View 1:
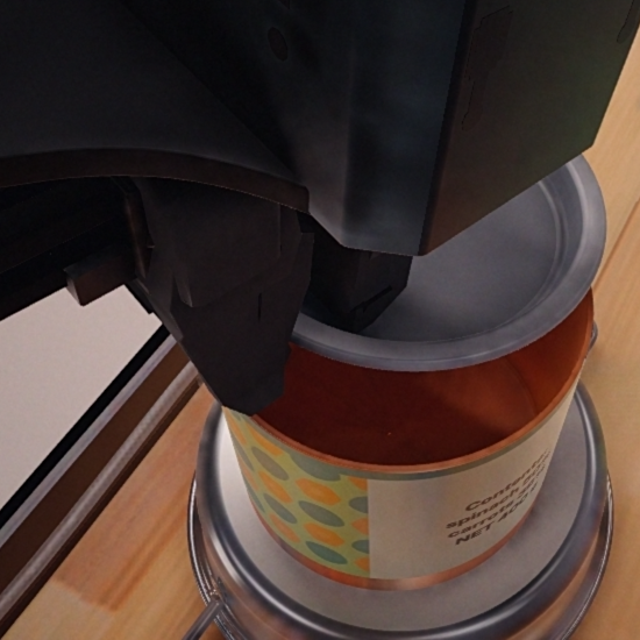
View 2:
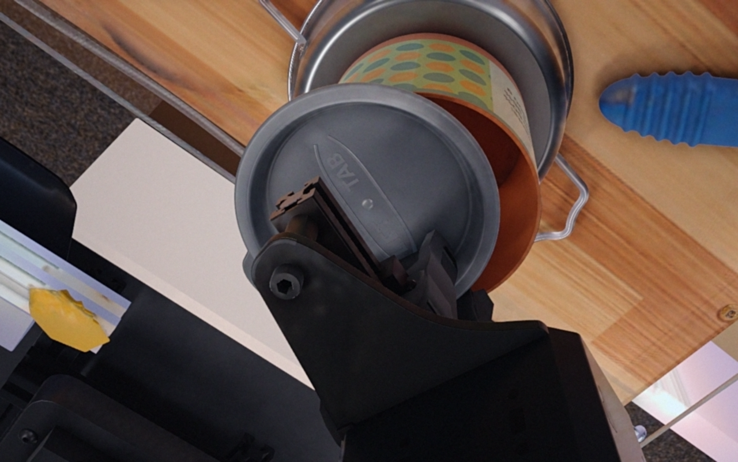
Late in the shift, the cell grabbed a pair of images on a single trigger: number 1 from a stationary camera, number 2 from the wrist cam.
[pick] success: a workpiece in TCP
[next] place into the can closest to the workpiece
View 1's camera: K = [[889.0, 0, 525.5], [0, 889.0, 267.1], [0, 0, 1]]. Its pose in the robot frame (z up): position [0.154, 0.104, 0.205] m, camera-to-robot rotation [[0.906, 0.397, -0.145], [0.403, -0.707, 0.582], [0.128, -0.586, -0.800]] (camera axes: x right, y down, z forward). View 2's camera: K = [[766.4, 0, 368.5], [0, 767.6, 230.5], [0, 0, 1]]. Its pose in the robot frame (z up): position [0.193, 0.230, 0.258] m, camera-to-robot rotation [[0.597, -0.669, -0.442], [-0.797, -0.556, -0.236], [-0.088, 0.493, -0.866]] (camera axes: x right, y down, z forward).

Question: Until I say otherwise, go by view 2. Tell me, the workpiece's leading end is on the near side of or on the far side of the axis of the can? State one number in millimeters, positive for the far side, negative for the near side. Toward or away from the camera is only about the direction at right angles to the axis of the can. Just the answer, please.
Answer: -1.4
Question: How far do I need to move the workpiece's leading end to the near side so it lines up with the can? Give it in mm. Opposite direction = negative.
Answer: -1.4
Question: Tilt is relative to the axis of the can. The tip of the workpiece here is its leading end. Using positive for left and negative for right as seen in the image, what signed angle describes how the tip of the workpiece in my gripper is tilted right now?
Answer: -3°
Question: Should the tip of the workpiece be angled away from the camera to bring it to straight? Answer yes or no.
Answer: no
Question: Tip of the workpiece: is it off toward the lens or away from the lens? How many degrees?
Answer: Away from the lens, 2°
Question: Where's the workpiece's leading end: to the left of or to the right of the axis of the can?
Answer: Left
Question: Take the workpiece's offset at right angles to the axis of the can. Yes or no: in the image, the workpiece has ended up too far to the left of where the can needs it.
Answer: Yes
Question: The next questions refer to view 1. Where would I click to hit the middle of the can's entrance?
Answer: [403, 290]
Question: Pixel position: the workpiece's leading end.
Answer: [408, 222]
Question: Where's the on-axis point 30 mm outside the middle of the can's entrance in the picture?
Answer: [407, 165]
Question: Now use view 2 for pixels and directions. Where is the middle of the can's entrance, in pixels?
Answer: [415, 210]
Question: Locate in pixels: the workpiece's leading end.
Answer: [368, 203]
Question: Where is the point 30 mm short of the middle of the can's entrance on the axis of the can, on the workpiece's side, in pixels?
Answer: [411, 274]
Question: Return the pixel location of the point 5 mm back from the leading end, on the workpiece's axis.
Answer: [365, 212]
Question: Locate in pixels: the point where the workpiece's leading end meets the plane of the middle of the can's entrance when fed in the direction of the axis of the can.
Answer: [368, 199]
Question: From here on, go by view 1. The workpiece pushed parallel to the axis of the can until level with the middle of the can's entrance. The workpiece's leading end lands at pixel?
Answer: [408, 230]
